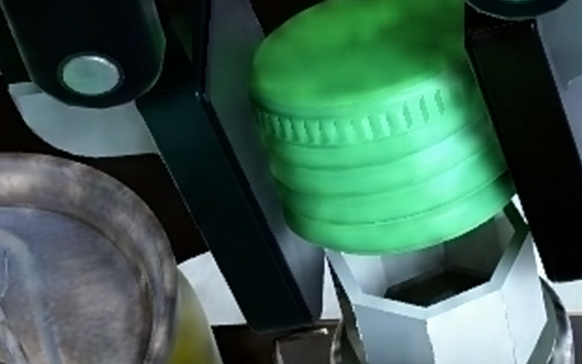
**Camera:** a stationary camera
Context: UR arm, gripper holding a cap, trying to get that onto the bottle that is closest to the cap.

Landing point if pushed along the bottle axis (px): (424, 241)
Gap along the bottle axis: 7.6 mm
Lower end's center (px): (412, 189)
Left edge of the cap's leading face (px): (286, 224)
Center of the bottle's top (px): (426, 240)
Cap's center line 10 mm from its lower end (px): (387, 101)
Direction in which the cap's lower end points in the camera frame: [0.25, 0.88, 0.41]
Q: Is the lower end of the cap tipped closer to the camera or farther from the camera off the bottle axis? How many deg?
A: 17° closer
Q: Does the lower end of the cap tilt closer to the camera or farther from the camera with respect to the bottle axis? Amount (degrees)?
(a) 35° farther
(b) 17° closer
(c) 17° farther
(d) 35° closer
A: b
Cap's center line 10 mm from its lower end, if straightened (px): (396, 118)
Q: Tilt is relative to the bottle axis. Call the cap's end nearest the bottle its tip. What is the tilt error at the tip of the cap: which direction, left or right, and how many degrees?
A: Right, 3°
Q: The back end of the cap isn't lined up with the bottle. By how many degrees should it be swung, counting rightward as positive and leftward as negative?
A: +3°
